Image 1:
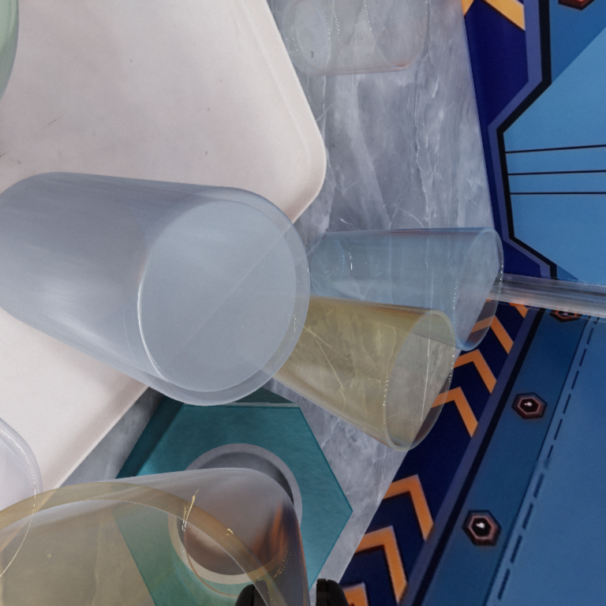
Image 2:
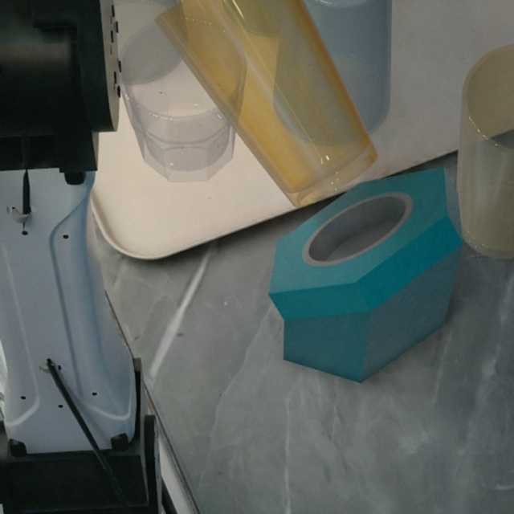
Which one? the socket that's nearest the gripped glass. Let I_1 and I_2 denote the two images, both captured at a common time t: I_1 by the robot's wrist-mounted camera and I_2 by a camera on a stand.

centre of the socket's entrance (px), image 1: (236, 512)
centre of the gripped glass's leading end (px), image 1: (239, 532)
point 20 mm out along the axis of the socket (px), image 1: (234, 526)
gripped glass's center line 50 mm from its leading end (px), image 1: (212, 567)
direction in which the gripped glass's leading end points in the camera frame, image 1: [0.05, 0.27, 0.96]
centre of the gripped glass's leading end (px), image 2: (337, 182)
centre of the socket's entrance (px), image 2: (356, 228)
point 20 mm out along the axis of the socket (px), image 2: (341, 202)
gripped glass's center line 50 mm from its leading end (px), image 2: (293, 111)
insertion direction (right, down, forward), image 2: [0.48, 0.80, 0.37]
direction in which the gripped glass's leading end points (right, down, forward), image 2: [0.53, 0.83, 0.16]
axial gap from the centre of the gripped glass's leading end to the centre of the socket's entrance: 32.8 mm
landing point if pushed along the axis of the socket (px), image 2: (361, 225)
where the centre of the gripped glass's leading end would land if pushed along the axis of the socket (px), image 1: (241, 508)

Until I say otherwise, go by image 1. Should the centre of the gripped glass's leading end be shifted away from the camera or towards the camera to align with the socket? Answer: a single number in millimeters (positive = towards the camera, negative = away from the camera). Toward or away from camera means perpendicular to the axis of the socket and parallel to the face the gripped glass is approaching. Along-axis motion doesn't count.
-2.2

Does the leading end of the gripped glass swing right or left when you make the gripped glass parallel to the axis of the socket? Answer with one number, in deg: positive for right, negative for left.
-11

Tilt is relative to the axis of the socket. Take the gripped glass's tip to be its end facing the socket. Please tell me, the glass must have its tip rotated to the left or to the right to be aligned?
To the left.

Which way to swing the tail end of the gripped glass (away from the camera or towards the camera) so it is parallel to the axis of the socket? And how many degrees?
away, 7°

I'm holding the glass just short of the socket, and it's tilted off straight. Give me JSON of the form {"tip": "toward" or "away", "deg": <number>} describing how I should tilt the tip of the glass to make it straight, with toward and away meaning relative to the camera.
{"tip": "toward", "deg": 7}

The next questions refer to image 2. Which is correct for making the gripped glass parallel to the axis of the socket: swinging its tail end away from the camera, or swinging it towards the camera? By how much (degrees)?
towards, 13°

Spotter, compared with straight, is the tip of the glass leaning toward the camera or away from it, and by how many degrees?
Toward the camera, 13°
